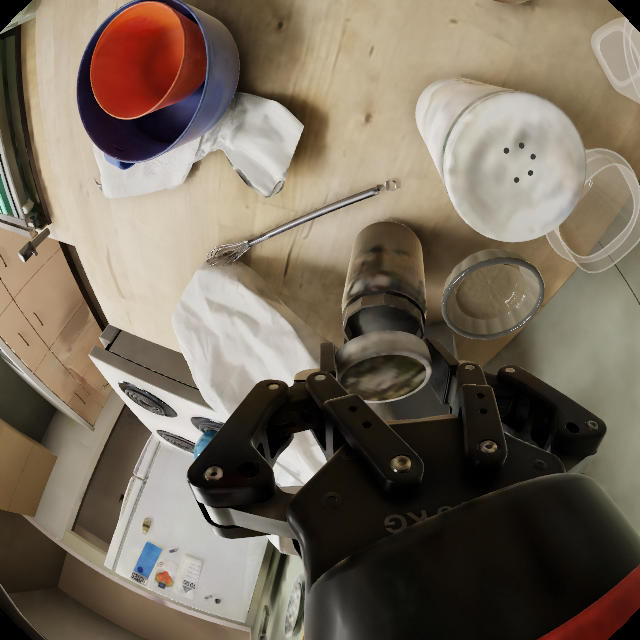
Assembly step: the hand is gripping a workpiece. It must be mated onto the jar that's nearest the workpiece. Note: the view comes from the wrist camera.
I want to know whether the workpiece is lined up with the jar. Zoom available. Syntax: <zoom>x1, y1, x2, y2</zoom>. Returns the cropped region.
<zoom>290, 270, 430, 410</zoom>
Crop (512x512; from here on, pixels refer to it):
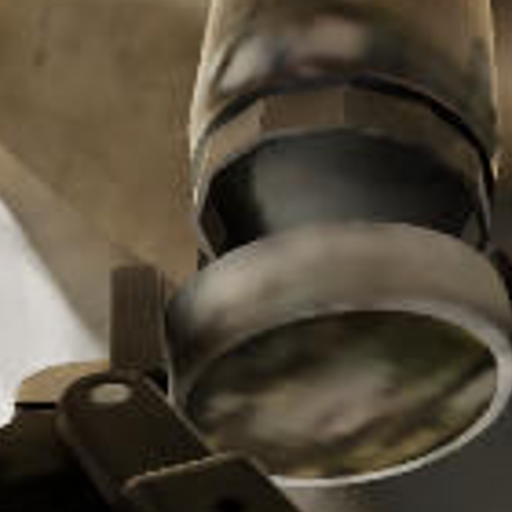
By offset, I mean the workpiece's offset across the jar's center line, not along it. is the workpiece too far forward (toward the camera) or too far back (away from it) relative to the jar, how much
too far back, 1.9 mm
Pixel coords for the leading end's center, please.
(333, 337)
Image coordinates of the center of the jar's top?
(339, 230)
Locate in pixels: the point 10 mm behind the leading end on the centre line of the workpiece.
(340, 393)
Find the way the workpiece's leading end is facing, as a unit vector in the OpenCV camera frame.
[0.01, -0.73, 0.68]
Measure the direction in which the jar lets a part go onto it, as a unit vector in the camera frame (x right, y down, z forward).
[0.20, -0.73, 0.65]
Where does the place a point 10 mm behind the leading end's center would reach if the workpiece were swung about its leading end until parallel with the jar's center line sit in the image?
(327, 393)
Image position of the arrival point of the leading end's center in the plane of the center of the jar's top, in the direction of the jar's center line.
(341, 238)
